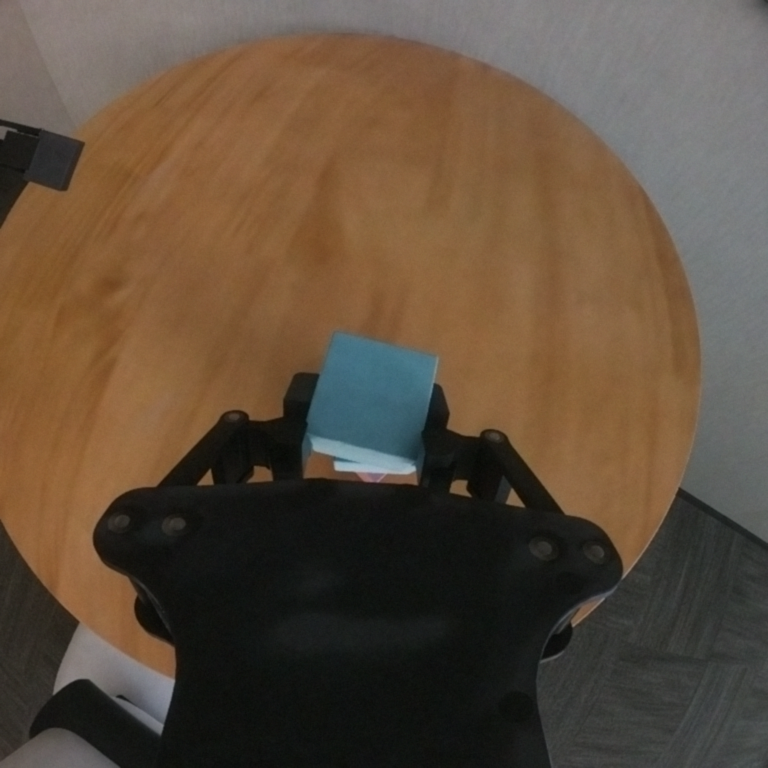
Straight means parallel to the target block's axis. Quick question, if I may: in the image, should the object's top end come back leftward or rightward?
It should come back 2° rightward.
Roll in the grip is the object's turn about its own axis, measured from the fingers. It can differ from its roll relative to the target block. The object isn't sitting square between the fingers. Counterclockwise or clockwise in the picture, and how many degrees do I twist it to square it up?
Counterclockwise, 10°
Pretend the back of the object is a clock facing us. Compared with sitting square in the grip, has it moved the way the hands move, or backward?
It has moved the way the hands move, 10°.
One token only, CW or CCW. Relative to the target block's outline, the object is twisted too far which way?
CW
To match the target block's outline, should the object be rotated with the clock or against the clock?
against
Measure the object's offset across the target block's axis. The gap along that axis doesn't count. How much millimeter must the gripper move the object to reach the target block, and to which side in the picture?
4.3 mm to the right
